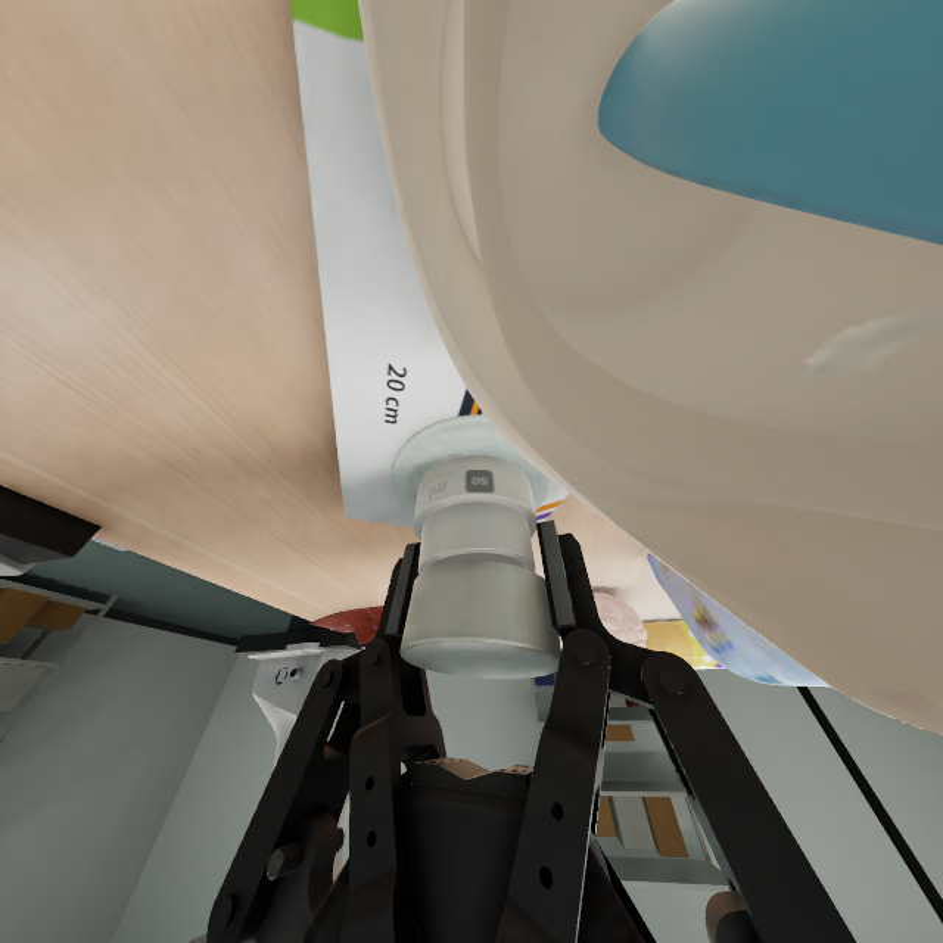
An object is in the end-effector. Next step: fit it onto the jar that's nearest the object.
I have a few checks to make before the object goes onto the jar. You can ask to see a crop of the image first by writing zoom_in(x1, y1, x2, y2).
zoom_in(360, 470, 620, 730)
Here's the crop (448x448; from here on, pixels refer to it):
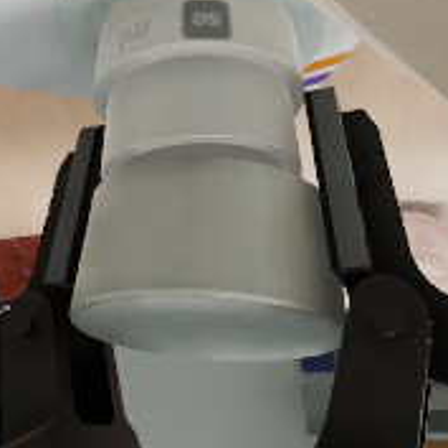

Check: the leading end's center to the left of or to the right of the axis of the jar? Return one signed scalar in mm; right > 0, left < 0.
2

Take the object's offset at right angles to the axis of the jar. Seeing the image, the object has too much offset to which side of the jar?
The right

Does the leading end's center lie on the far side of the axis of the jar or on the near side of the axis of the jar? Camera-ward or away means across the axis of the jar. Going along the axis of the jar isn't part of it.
Far side

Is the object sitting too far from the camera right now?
Yes

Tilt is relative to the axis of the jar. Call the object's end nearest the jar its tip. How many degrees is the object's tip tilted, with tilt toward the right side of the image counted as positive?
5°

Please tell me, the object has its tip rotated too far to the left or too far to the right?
Too far to the right.

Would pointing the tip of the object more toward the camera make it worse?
No

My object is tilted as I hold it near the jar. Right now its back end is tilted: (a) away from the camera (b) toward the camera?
b

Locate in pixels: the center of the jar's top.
[201, 181]

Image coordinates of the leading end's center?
[210, 213]

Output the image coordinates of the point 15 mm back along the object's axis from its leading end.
[208, 287]

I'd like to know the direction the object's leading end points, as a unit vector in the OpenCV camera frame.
[0.06, -0.71, 0.71]

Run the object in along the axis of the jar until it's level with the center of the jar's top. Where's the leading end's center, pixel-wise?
[210, 194]
